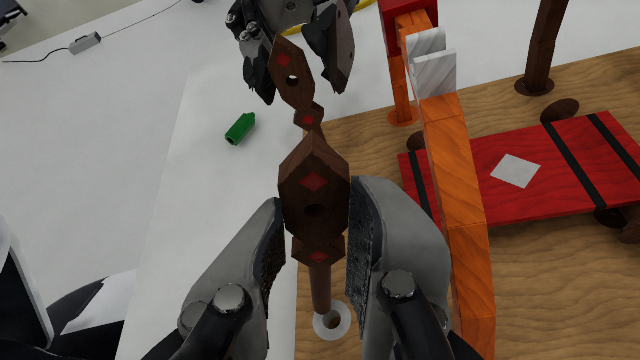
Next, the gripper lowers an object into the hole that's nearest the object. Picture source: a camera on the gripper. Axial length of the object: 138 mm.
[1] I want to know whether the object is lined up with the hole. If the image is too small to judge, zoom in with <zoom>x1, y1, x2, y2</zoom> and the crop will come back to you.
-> <zoom>250, 260, 350, 360</zoom>
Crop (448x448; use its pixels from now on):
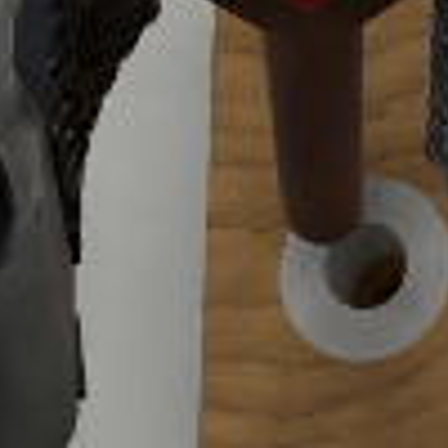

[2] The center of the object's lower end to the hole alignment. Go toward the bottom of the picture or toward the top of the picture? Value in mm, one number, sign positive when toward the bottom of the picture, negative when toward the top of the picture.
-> +6.2

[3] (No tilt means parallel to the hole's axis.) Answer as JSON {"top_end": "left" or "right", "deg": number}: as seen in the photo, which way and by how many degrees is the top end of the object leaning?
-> {"top_end": "right", "deg": 15}

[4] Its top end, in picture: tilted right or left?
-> right

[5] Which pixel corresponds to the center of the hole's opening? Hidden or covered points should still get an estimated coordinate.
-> x=365, y=265

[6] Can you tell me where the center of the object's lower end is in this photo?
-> x=323, y=213

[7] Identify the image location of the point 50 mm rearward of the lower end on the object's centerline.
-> x=312, y=47

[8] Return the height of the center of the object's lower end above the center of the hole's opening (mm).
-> 3.4 mm

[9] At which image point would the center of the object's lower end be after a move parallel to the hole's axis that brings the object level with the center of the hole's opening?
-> x=330, y=222

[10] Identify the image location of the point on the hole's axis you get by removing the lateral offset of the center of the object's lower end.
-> x=358, y=256
